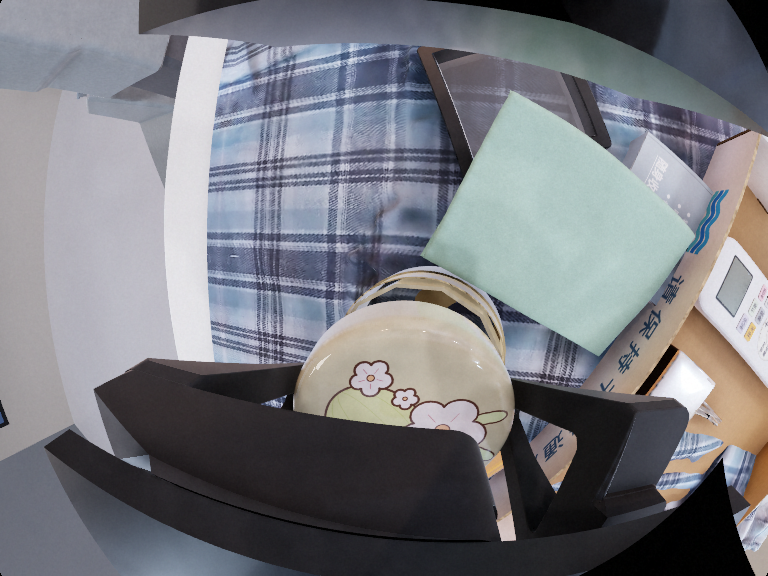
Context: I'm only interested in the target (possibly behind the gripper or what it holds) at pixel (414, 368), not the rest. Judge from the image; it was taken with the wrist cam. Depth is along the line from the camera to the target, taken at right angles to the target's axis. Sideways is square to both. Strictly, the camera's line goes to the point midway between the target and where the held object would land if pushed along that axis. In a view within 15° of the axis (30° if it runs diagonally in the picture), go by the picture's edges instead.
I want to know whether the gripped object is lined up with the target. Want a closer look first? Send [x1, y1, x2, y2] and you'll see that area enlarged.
[210, 190, 590, 570]
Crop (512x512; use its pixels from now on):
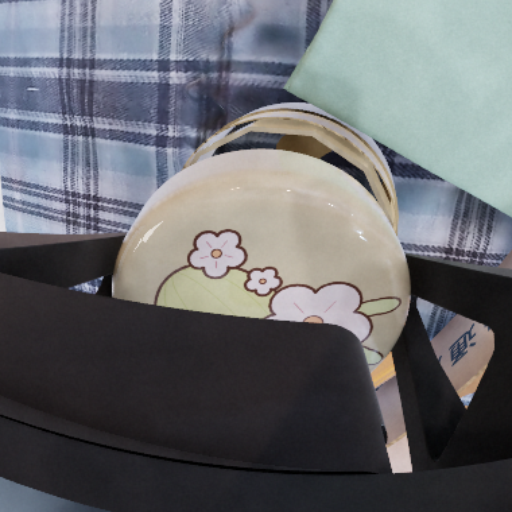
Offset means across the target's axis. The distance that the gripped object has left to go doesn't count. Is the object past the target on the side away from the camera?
Yes
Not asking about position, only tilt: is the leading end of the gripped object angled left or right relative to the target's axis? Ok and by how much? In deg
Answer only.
left, 14 deg
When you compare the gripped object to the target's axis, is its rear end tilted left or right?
right
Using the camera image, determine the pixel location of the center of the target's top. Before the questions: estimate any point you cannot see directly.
(275, 240)
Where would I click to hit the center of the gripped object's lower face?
(261, 279)
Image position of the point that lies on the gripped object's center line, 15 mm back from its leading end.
(260, 313)
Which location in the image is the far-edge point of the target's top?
(232, 322)
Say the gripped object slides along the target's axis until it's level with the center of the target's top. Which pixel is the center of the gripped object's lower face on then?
(271, 259)
